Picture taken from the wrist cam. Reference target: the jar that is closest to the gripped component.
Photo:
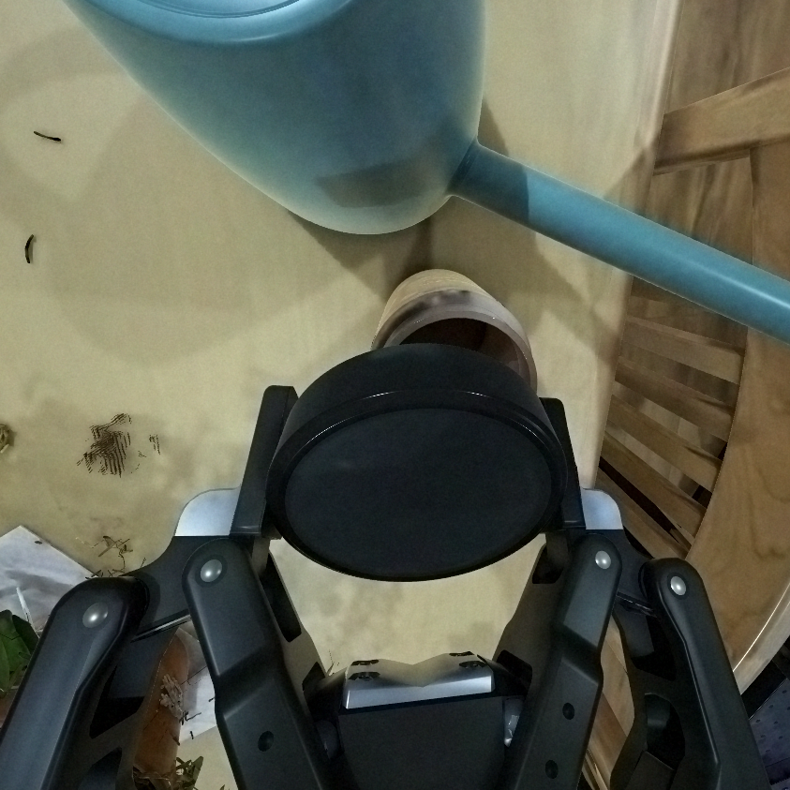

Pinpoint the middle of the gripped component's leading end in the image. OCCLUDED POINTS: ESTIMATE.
(420, 454)
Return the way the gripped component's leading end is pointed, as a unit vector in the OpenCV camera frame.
[-0.10, -0.55, 0.83]
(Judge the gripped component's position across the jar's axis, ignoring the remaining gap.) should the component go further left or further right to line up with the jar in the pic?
further right
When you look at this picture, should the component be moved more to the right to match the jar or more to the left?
right
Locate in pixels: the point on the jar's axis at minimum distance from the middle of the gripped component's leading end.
(474, 451)
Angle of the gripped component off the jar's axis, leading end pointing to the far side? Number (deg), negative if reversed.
-14
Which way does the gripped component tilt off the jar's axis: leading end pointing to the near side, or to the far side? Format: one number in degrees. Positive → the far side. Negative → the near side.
-14
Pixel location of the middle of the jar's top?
(457, 392)
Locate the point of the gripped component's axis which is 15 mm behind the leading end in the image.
(422, 499)
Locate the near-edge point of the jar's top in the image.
(445, 310)
